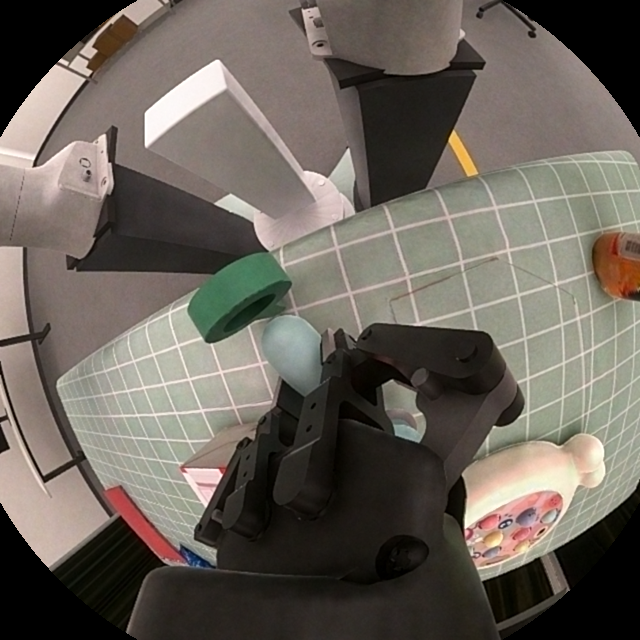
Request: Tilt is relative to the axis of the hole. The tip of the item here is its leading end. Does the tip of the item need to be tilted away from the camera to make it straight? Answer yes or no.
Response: no
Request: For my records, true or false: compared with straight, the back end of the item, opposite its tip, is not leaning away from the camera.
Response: True
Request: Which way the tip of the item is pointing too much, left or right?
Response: It points too much to the left.
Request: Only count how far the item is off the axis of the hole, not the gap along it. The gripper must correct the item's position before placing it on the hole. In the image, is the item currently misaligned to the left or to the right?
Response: To the right
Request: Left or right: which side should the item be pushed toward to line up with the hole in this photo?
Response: left
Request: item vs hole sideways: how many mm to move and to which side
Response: 6.7 mm, left
